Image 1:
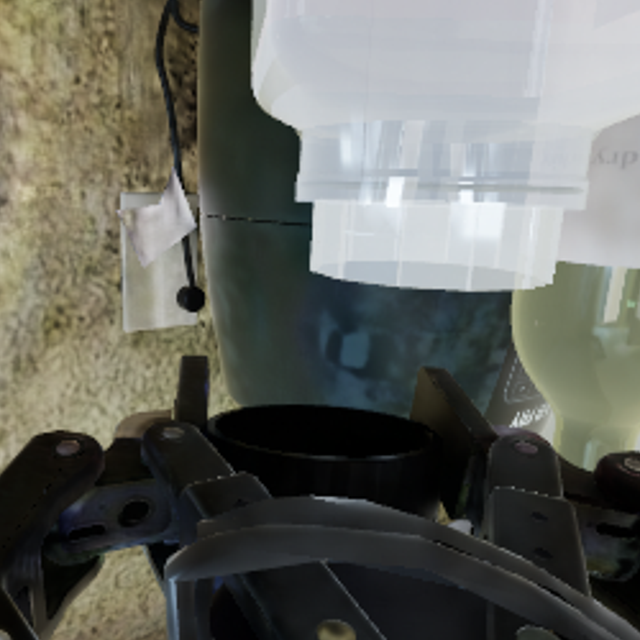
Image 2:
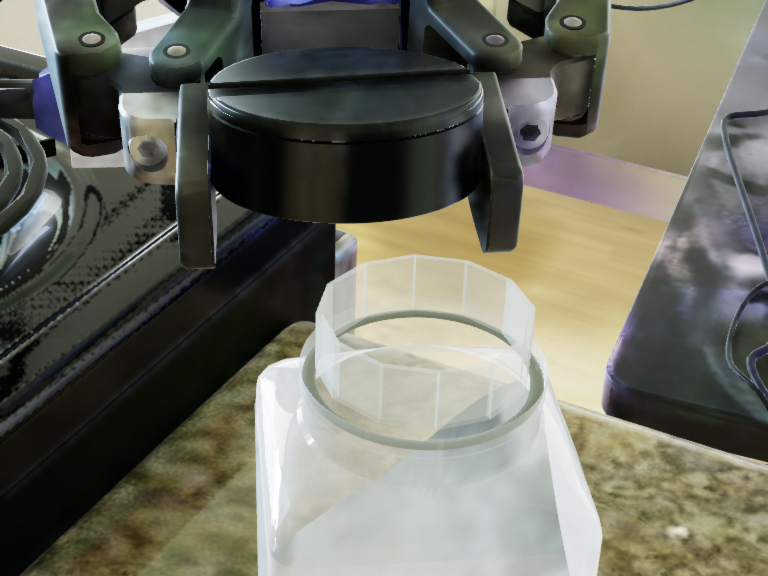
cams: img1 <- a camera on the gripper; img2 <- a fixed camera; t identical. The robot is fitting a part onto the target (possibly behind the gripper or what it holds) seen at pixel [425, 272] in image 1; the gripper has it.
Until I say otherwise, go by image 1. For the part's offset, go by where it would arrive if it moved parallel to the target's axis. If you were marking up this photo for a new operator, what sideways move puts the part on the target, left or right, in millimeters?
Right, 20 mm
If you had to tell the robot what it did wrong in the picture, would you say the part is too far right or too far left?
I'd say it's too far left.
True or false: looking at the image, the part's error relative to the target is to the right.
False
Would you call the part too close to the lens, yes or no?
No
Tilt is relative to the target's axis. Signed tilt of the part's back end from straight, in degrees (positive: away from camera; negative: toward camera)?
-7°
